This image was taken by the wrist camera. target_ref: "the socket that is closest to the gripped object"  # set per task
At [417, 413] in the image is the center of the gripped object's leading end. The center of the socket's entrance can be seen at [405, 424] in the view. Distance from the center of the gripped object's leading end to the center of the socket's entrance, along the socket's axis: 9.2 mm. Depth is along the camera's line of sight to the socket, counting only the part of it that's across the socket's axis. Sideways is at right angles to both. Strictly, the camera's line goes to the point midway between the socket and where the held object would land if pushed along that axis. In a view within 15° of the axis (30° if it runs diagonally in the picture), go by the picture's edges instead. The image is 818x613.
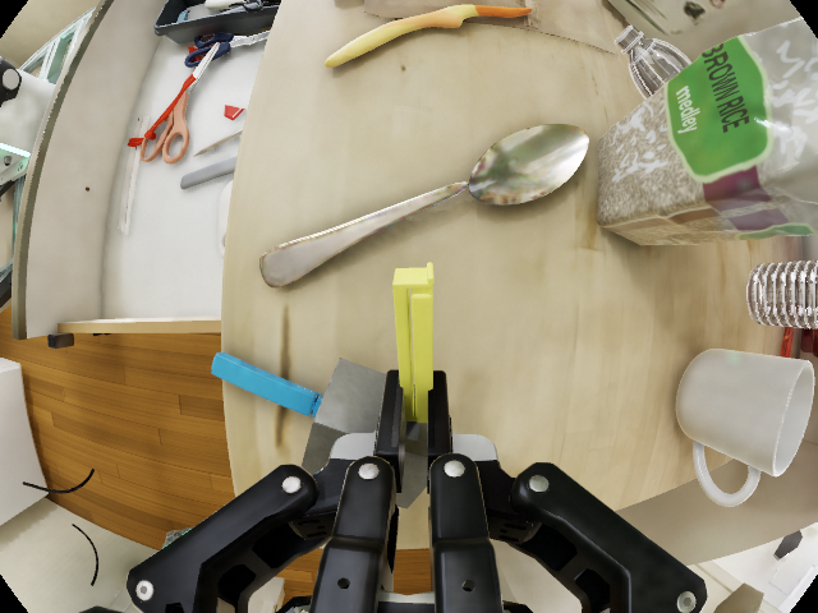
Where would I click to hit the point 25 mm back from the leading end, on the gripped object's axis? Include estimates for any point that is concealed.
[416, 360]
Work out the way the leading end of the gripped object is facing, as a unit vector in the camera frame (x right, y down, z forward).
[0.04, 0.87, 0.50]
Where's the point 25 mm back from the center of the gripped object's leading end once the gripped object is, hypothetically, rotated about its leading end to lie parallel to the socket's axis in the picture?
[446, 363]
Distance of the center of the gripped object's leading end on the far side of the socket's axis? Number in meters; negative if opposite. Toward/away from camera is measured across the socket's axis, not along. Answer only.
-0.001
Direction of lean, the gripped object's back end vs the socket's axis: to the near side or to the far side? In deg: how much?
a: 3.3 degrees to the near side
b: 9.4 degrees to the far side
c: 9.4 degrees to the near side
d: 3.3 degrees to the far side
c
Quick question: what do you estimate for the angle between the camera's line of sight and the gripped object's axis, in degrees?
41.9 degrees
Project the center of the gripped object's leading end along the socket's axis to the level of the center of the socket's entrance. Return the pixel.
[408, 428]
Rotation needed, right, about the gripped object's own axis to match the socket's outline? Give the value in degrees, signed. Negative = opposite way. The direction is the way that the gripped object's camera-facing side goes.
-2.9
